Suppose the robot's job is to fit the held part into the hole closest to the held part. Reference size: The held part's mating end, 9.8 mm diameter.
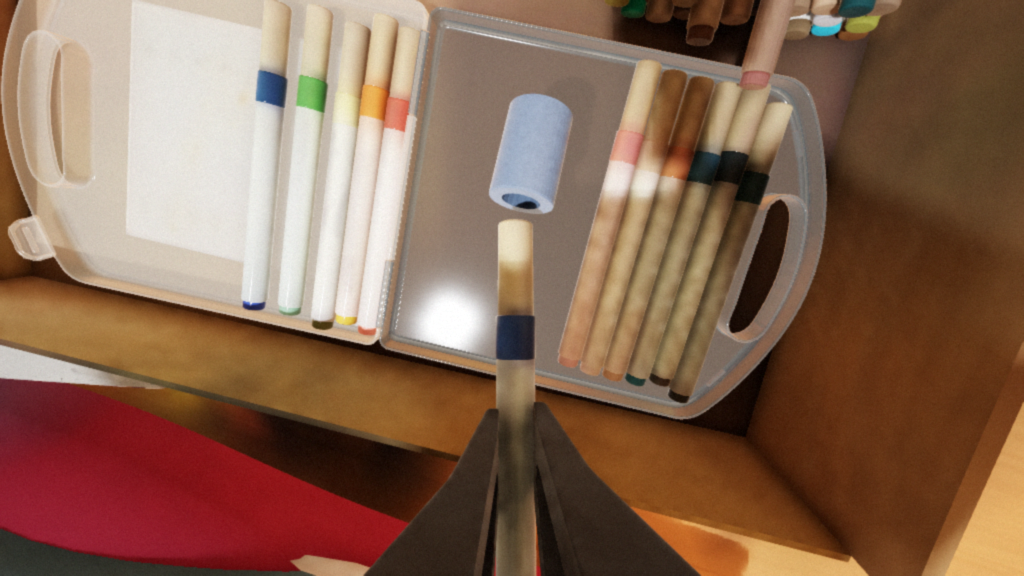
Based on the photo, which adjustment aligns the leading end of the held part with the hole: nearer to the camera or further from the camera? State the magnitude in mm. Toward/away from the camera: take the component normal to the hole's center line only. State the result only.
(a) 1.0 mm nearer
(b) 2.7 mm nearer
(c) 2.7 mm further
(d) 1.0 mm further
c
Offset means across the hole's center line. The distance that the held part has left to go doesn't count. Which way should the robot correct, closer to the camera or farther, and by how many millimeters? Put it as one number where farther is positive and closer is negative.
+2.7 mm
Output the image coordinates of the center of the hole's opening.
(520, 201)
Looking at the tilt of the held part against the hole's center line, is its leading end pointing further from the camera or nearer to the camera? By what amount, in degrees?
1 degree nearer
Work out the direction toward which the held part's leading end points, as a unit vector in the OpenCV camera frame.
[0.00, -1.00, 0.10]
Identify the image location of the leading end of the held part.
(515, 222)
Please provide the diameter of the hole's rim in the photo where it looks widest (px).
39
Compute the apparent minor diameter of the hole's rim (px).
13
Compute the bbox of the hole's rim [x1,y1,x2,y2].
[501, 193, 540, 209]
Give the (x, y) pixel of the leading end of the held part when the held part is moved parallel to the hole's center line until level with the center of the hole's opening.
(521, 198)
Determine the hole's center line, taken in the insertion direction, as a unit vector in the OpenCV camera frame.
[0.22, -0.97, 0.13]
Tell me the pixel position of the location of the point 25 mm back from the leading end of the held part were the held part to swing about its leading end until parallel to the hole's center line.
(495, 308)
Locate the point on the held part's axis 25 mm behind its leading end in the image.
(515, 311)
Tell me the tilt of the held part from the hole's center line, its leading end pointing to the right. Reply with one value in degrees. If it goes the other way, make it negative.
-13
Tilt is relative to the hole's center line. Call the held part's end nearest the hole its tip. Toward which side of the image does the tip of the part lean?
Left
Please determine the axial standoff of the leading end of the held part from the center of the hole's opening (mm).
7.3
